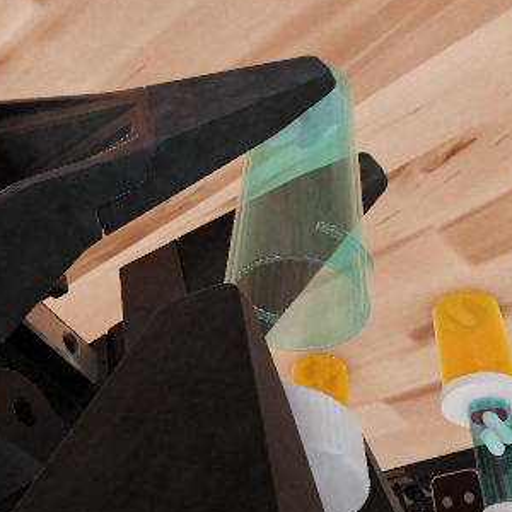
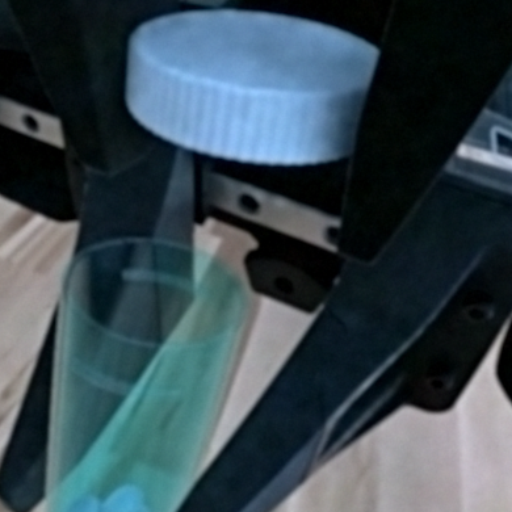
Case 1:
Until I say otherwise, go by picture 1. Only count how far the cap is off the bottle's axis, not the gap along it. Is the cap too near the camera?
Yes
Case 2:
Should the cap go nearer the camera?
No
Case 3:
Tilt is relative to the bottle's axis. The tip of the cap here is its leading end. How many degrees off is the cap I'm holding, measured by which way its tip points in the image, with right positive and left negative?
-7°
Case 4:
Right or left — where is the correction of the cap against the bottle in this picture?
Right
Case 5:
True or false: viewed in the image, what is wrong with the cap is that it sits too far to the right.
False
